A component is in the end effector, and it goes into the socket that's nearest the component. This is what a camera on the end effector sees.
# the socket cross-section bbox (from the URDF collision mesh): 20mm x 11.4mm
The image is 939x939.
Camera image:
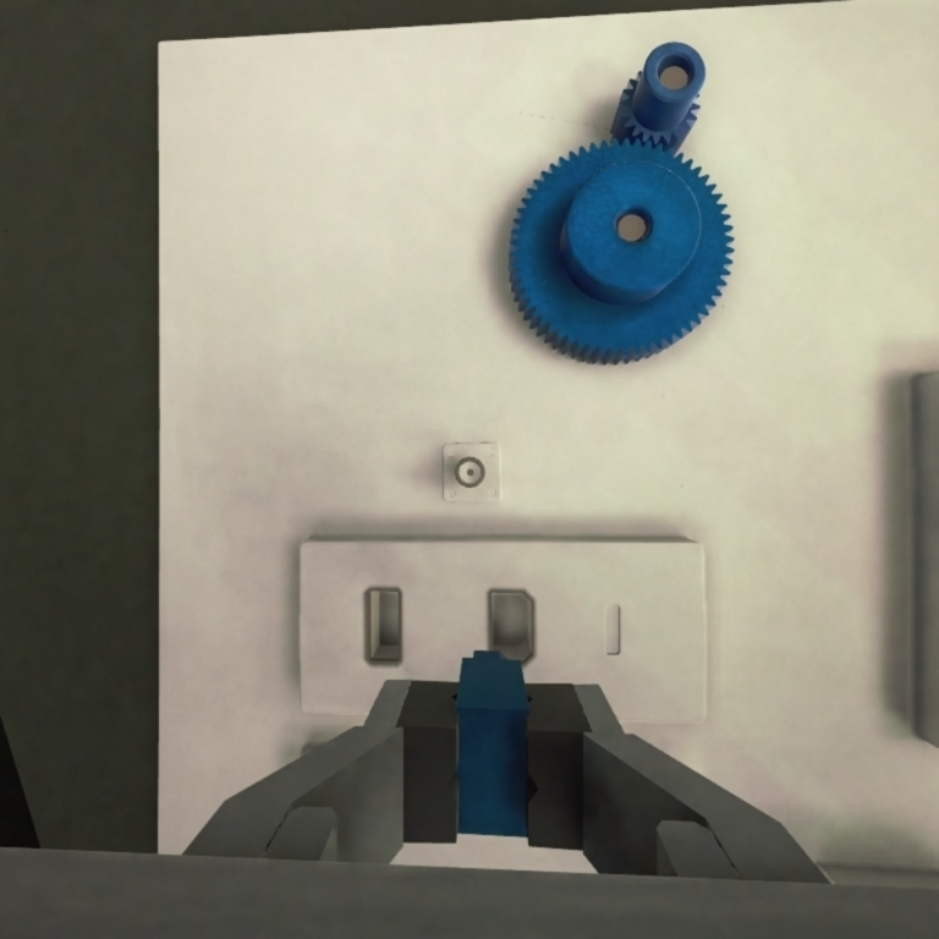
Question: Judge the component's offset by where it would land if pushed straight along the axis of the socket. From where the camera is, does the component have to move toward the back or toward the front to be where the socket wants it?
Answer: front
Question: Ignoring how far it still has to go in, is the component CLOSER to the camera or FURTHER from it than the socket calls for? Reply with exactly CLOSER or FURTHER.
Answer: FURTHER
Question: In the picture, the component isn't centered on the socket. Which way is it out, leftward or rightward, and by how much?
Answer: Leftward, 6.3 mm
